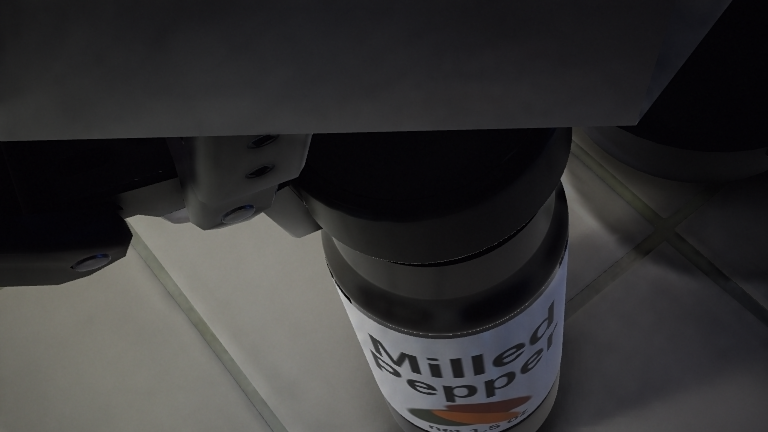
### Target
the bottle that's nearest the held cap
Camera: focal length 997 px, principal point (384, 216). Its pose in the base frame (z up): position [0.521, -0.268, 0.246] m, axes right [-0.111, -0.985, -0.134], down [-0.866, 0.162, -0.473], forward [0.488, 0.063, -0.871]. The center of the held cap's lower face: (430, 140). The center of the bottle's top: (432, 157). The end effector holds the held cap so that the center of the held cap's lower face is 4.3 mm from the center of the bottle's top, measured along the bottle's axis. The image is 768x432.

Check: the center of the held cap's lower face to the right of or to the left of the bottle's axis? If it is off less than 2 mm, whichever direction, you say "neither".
neither

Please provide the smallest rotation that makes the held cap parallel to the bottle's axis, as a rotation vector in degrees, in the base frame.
[5, -3, 0]

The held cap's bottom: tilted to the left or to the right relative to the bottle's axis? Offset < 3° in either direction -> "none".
Right

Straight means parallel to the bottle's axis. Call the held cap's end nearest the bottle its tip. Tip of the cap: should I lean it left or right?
Left.

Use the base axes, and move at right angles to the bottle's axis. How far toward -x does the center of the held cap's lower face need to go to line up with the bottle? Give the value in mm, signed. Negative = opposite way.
1

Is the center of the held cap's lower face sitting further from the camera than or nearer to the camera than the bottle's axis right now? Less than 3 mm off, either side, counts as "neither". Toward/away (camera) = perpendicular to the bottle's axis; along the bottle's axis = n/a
neither

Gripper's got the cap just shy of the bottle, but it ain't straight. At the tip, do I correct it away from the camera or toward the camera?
Away

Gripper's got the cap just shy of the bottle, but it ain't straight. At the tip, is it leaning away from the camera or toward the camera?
Toward

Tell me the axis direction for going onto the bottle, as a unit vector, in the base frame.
[0.00, 0.00, -1.00]

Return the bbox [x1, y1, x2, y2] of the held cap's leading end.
[295, 31, 571, 264]

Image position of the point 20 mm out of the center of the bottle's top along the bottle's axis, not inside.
(419, 84)

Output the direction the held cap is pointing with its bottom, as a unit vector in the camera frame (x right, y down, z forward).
[0.22, 0.50, 0.84]

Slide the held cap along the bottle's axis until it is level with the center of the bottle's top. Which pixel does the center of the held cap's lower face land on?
(432, 154)
